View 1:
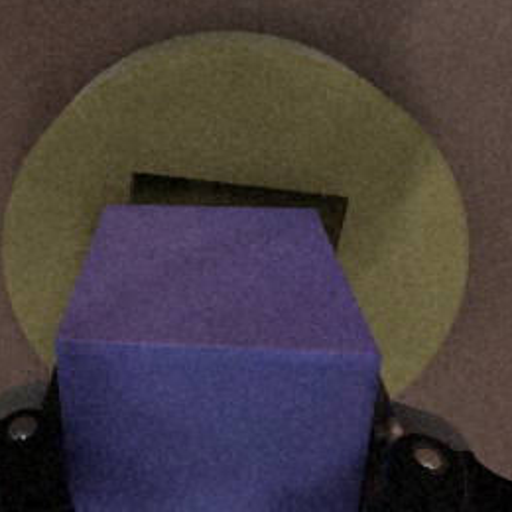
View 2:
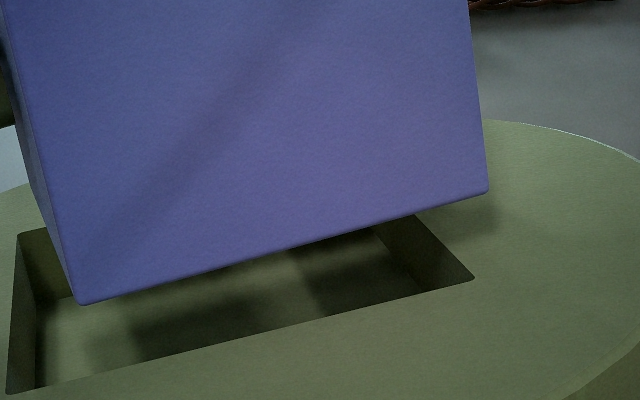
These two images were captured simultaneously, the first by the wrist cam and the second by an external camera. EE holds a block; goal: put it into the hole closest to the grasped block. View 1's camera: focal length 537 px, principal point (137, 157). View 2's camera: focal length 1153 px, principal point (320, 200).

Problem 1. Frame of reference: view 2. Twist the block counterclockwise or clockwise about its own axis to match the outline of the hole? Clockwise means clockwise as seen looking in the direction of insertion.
Clockwise

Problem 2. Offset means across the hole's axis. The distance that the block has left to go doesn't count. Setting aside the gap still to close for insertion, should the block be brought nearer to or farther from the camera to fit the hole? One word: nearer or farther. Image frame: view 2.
nearer

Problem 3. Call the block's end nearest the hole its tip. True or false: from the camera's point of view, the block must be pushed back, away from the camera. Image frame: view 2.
False

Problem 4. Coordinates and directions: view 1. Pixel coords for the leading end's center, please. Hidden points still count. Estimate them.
(206, 295)

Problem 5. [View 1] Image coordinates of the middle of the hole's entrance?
(223, 278)

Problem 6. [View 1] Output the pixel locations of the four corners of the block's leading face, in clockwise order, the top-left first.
(105, 203), (315, 207), (299, 379), (114, 369)

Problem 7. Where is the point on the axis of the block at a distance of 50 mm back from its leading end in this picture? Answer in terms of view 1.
(209, 427)

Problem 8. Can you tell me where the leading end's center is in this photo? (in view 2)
(237, 192)

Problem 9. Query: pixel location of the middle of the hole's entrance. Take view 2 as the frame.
(215, 253)

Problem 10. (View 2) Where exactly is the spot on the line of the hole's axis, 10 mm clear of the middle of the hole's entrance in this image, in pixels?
(203, 195)

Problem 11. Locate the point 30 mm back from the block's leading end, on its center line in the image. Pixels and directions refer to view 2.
(201, 7)

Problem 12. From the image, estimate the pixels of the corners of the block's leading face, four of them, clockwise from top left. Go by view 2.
(31, 190), (344, 112), (493, 194), (78, 310)

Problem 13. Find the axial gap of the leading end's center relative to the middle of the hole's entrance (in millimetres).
9 mm

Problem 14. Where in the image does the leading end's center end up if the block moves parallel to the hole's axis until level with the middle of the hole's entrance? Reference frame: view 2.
(247, 243)

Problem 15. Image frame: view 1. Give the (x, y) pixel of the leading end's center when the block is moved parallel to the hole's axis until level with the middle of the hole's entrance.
(206, 279)

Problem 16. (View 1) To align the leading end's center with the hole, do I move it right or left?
Right
